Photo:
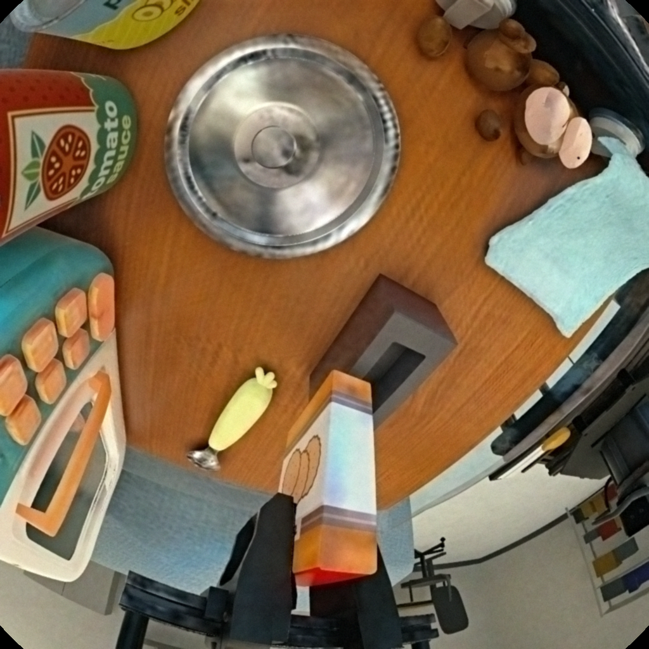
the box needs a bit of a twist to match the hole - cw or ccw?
cw
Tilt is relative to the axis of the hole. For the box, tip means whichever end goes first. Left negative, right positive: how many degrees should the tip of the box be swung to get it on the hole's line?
-4°
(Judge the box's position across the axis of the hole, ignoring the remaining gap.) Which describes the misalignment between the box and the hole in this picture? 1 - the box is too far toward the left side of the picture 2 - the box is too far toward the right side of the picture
1
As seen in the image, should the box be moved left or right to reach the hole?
Right
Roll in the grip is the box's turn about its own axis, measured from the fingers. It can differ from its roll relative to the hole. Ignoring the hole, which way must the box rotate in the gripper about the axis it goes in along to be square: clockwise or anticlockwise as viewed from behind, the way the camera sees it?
clockwise
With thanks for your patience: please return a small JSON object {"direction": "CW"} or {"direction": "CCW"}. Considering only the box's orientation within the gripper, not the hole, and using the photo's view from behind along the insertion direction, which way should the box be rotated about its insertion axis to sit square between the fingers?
{"direction": "CW"}
